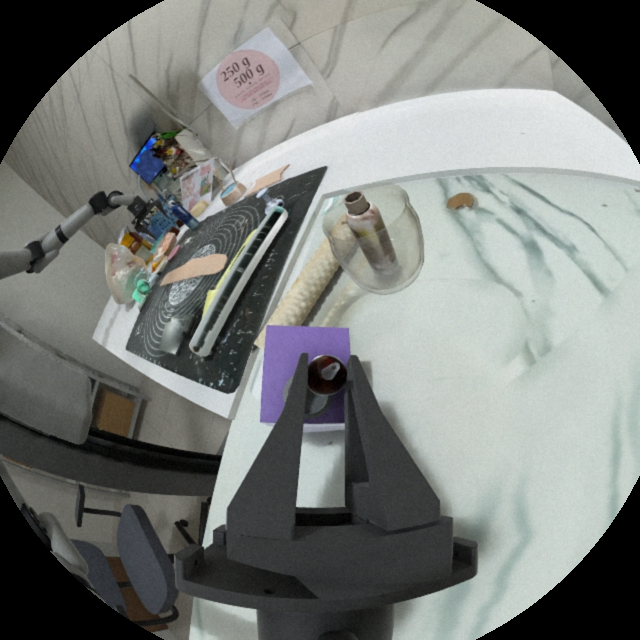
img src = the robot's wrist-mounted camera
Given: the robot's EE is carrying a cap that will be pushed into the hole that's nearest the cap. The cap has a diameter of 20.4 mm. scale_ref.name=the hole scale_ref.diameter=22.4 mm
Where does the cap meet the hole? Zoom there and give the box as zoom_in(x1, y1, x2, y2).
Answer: zoom_in(260, 310, 400, 450)
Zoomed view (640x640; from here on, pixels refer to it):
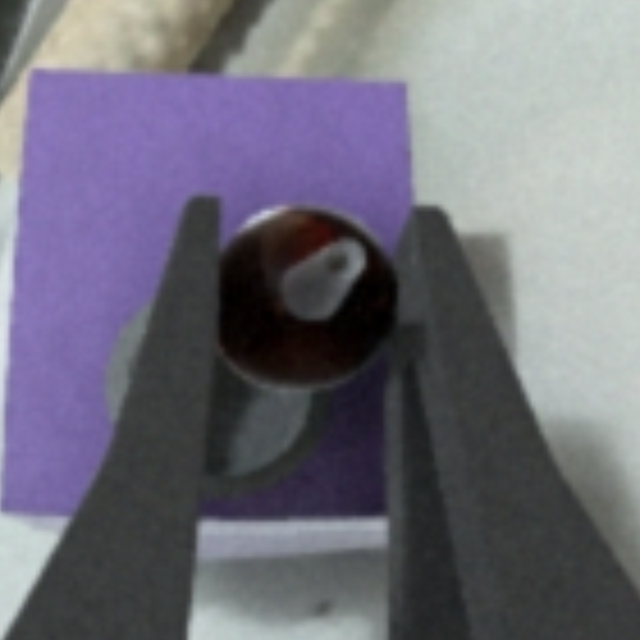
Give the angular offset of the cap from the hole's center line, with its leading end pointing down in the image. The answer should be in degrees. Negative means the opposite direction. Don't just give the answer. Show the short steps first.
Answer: Leading end at x=291, y=308
30 mm back along its center line: x=325, y=277
If it were straight, that would be at x=328, y=230
The difference has a component of 46.0 px down in the image
At about 10.13 px/mm, that's 46.0 / 10.13 = 4.5 mm
Its rear end leans asin(4.5 / 30) = 9° that way, so its leading end points up in the image
Answer: -9
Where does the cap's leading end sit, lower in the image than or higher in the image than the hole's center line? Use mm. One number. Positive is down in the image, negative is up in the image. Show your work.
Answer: Leading end at x=291, y=308, hole at x=219, y=386
Gap along the axis ≈ 5.9 mm
Pushed straight in, it lands at x=286, y=320
Its miss has a component of 67.9 px up in the image
Scale that way ≈ 7.88 px/mm
Offset = 67.9 / 7.88 = 8.6 mm
Answer: -8.6
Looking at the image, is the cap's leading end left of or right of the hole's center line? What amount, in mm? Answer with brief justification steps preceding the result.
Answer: Leading end at x=291, y=308, hole at x=219, y=386
Gap along the axis ≈ 5.9 mm
Pushed straight in, it lands at x=286, y=320
Its miss has a component of 66.8 px right
Scale that way ≈ 8.13 px/mm
Offset = 66.8 / 8.13 = 8.2 mm
Answer: right, 8.2 mm
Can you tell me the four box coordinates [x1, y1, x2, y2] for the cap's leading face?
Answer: [206, 225, 376, 392]
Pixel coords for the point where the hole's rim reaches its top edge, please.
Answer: x=220, y=298
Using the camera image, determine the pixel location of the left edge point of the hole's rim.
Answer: x=126, y=383
